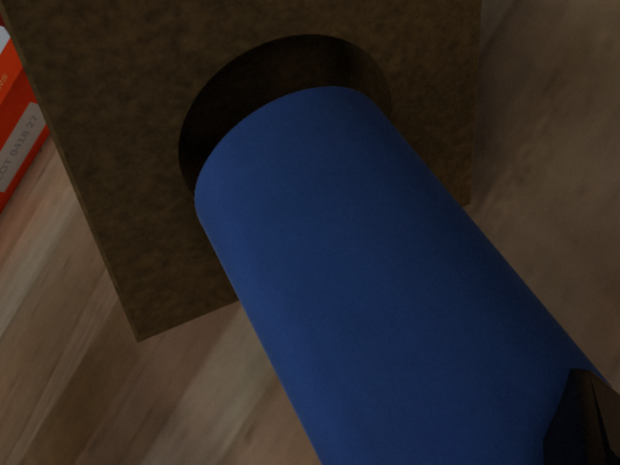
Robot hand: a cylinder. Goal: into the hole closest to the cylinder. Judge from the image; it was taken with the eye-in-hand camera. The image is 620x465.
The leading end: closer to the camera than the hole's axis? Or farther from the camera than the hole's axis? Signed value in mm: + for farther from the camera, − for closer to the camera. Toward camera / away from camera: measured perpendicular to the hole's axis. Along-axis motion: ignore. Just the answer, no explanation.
0.0

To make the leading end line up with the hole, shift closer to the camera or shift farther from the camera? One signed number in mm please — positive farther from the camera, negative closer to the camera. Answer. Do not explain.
0.0

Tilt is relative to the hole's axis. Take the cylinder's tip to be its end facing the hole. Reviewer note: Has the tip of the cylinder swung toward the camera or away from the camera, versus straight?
The tip has swung 12° toward the camera.

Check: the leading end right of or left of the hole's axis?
left

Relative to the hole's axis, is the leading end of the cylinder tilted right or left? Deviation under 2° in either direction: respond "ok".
ok

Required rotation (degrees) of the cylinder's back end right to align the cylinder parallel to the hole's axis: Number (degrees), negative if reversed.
-1
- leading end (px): (293, 164)
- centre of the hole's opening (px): (293, 135)
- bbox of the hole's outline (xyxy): [178, 34, 391, 223]
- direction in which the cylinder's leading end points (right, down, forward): [-0.55, -0.61, 0.57]
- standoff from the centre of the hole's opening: 7.2 mm
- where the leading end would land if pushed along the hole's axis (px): (280, 143)
